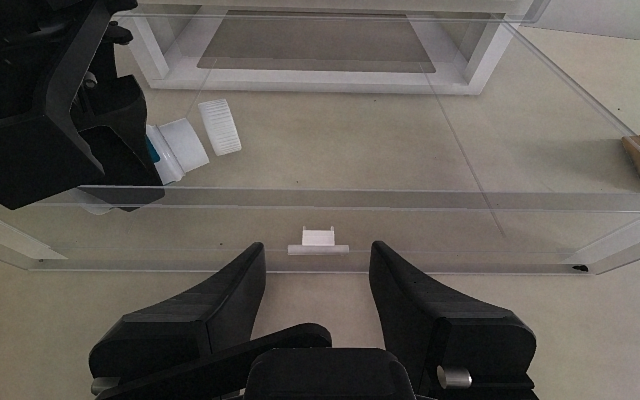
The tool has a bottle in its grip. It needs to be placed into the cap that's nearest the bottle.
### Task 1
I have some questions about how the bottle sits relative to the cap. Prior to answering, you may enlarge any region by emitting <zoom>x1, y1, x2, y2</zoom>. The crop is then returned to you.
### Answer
<zoom>120, 80, 260, 220</zoom>
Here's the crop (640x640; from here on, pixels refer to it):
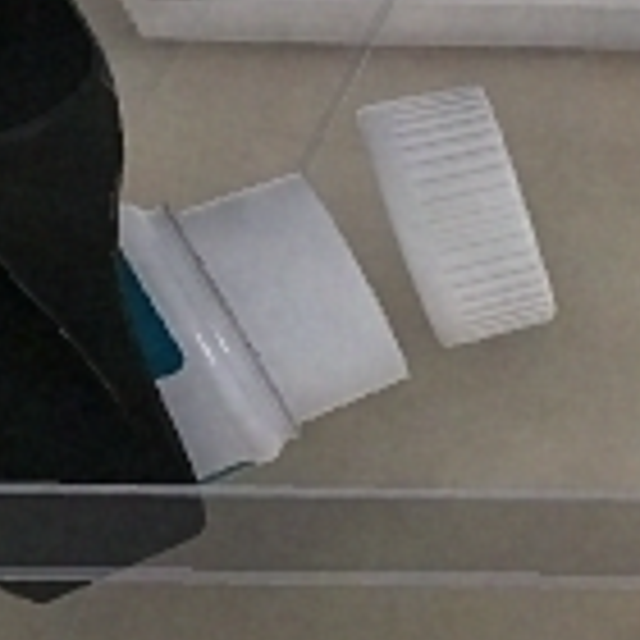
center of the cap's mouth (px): [402, 232]
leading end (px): [353, 278]
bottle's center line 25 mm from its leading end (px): [173, 348]
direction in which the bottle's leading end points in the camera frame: [0.80, -0.47, 0.37]
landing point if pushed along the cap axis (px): [410, 264]
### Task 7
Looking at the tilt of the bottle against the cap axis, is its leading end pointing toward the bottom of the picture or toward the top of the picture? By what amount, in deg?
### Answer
up, 7.4 deg
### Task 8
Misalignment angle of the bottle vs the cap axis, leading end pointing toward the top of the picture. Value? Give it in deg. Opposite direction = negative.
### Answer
7.4
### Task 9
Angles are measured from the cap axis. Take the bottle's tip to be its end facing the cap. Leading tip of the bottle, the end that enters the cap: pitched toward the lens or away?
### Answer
Away
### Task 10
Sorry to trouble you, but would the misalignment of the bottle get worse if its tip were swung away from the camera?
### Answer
Yes
